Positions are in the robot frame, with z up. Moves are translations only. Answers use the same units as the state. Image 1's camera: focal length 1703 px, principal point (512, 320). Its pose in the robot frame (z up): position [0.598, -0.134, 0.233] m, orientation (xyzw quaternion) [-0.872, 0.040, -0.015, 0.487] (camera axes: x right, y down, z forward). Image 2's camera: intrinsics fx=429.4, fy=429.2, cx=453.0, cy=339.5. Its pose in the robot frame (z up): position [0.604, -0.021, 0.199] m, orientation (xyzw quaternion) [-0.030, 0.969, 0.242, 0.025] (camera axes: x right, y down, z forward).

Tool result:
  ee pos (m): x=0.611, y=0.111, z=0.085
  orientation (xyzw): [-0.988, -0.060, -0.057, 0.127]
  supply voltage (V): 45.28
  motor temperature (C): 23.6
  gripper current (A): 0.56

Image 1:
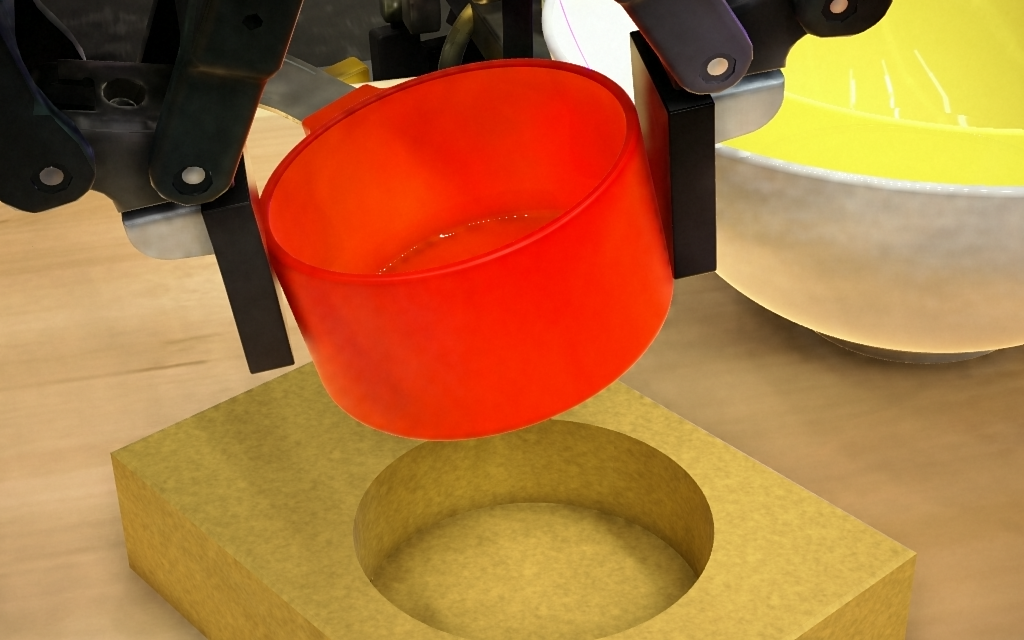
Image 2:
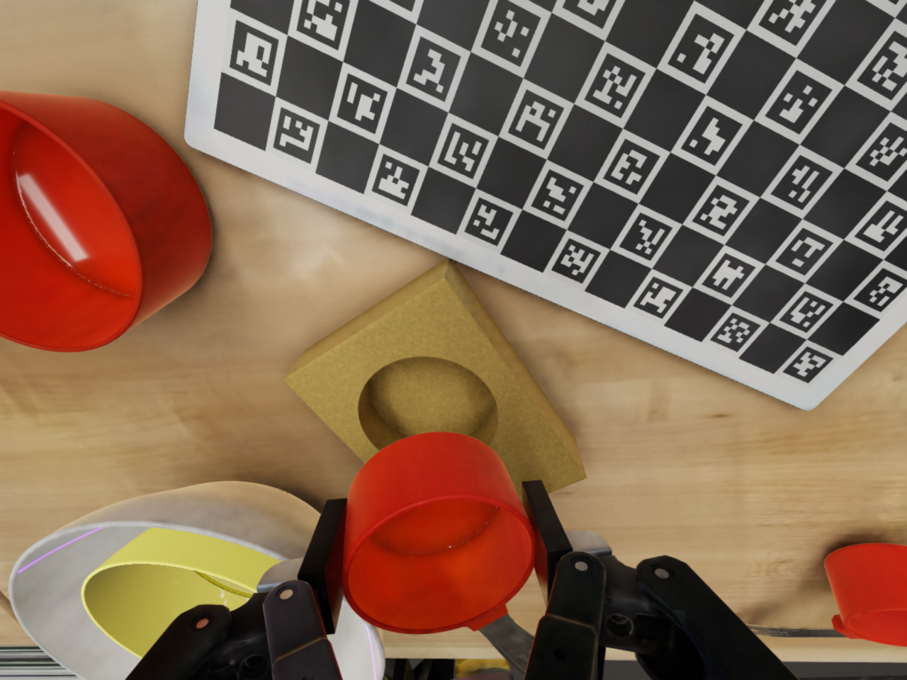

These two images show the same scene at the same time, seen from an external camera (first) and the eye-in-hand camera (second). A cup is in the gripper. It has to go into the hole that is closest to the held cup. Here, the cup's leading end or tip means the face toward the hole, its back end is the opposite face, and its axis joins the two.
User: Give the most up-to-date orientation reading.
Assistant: [-0.988, -0.060, -0.057, 0.127]
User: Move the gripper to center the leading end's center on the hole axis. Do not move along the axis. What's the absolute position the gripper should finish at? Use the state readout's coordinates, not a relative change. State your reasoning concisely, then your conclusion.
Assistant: Now at x=0.611, y=0.111, z=0.085
Move by x=0.005, y=-0.008, z=0.000
x: 0.611 + 0.005 = 0.616
y: 0.111 - 0.008 = 0.103
z: 0.085 + 0.000 = 0.085
Final answer: x=0.616, y=0.103, z=0.085
